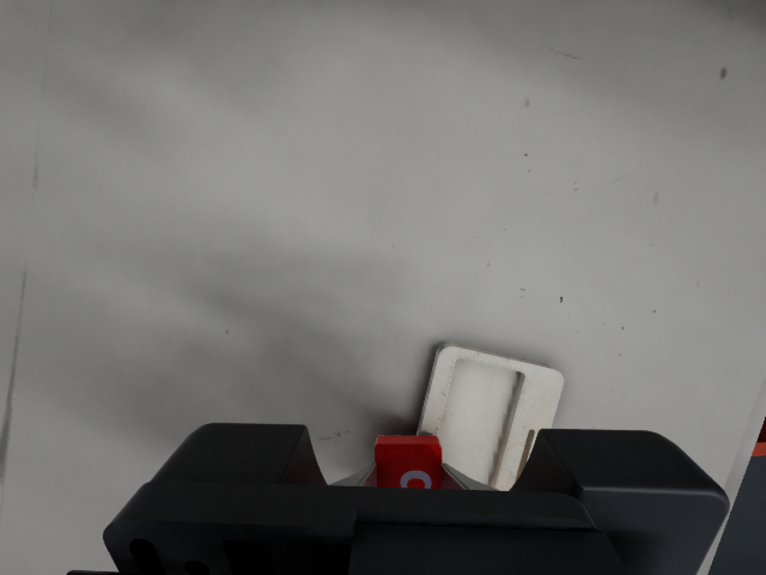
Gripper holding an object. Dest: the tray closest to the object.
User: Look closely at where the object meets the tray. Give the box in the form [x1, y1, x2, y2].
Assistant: [250, 235, 590, 575]
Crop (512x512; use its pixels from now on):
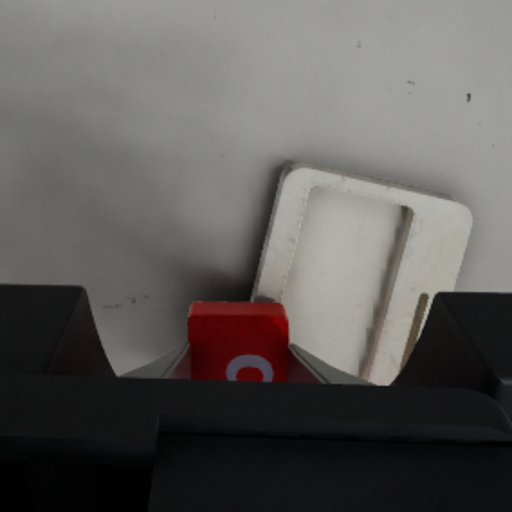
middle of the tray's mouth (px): (324, 343)
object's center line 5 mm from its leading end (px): (238, 359)
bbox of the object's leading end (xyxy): [189, 301, 287, 401]
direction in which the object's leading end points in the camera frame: [0.06, 0.04, 1.00]
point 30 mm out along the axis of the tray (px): (348, 417)
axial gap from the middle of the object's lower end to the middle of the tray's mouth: 3.4 mm
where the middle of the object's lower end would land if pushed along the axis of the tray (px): (237, 343)
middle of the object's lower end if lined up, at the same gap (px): (326, 350)

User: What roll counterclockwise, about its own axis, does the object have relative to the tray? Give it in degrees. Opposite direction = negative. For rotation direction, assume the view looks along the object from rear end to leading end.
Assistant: 14

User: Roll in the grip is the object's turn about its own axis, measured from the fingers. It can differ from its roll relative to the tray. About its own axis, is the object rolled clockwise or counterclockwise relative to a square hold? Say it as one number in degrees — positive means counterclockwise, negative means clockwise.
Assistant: 1

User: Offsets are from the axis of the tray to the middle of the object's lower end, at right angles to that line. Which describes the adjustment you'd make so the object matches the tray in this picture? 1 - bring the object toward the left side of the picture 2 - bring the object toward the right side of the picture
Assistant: 2

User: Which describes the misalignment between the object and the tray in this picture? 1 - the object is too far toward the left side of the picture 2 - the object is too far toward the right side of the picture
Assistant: 1

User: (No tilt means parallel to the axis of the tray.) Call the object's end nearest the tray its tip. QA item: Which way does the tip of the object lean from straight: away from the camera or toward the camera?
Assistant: The tip leans 7° away from the camera.

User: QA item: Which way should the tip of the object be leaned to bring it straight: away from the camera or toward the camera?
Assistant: The tip should be leaned 7° toward the camera.
